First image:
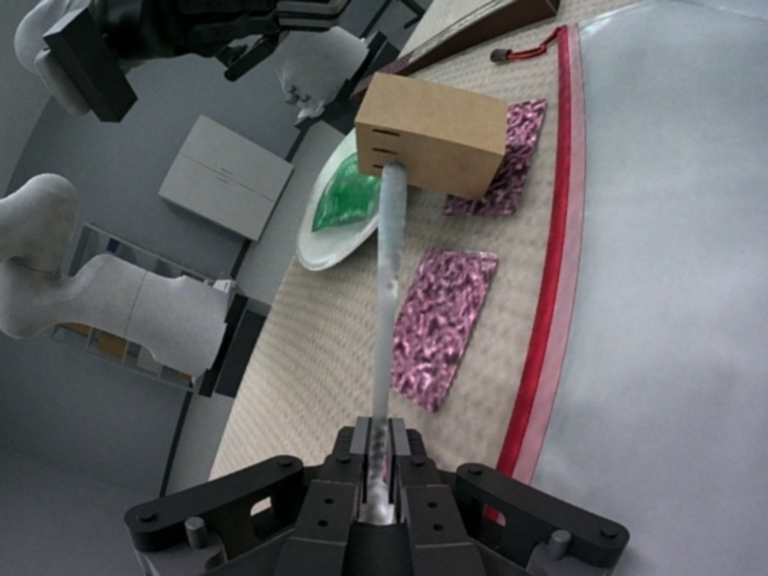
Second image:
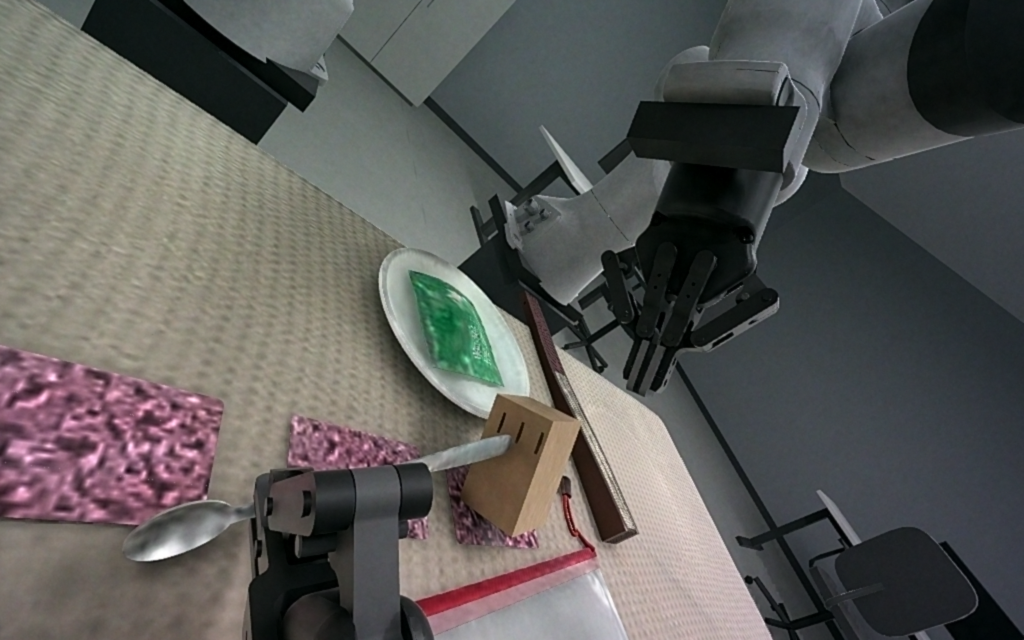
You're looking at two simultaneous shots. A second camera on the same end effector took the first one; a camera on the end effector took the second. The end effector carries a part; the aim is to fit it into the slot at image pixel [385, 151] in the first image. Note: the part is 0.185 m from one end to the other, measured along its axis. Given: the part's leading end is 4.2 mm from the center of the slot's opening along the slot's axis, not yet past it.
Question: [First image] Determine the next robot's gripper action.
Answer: Tilt the part's rear end 11° left and 2° toward the camera, pivoting on its leading end. Move the part 6.5 mm left. Then guide it straight in.
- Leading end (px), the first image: [395, 160]
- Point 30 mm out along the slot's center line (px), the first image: [370, 197]
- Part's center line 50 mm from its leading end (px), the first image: [390, 250]
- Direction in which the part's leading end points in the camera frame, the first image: [0.06, -0.97, 0.23]
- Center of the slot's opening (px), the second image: [520, 432]
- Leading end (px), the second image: [512, 442]
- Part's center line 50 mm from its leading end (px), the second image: [452, 457]
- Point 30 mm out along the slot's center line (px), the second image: [492, 433]
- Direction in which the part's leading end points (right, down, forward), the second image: [0.64, 0.05, 0.77]
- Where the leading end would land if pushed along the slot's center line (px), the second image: [515, 442]
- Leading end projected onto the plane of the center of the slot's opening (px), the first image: [397, 154]
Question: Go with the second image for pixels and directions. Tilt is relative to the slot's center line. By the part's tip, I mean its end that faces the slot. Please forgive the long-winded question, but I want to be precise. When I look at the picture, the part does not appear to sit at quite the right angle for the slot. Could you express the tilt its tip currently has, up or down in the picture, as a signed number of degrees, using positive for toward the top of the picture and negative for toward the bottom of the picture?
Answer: +7°
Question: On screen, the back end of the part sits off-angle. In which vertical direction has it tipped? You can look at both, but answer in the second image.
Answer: Down
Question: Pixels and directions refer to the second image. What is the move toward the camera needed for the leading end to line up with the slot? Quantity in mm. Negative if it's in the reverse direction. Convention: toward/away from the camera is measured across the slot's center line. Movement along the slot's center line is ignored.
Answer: 3.3
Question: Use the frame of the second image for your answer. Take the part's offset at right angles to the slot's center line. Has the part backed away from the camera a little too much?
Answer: Yes
